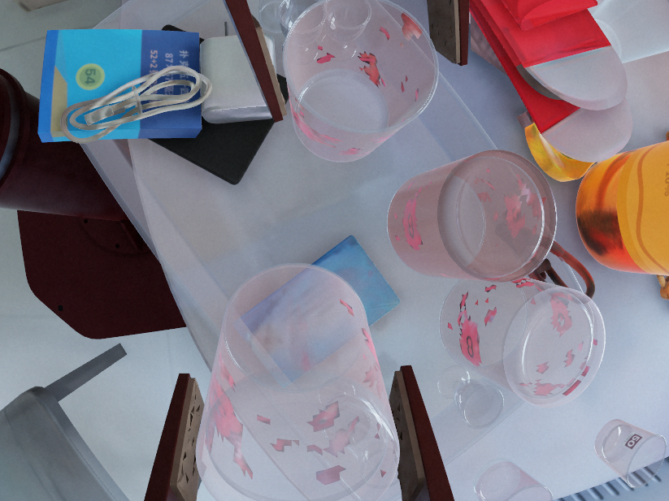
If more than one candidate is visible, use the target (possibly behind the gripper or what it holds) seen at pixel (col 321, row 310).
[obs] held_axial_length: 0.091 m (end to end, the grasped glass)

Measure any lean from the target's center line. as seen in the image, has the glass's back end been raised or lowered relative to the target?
it's been lowered.

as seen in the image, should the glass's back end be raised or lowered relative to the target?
it should be raised.

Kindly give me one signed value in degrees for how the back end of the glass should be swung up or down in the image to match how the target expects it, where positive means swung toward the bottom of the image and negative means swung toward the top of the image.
-15°

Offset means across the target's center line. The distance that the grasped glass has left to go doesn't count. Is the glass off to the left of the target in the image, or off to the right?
It's off to the left.
